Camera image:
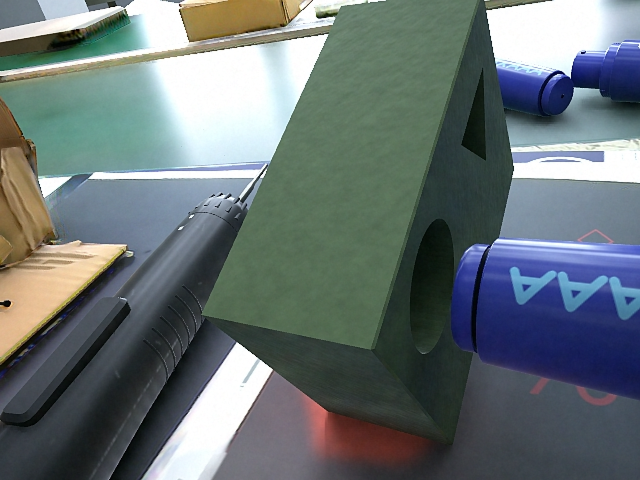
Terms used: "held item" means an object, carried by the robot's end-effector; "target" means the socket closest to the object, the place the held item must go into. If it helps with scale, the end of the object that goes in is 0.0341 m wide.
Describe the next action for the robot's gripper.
Move the object 1.5 mm toward the top of the picture and 1.3 mm nearer to the camera. Then slide it straight in.
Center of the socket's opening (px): (434, 286)
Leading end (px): (461, 295)
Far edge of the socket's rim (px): (452, 288)
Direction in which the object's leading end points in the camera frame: [-0.87, -0.10, 0.48]
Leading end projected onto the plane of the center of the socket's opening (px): (434, 291)
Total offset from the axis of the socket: 2.0 mm
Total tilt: 0 deg
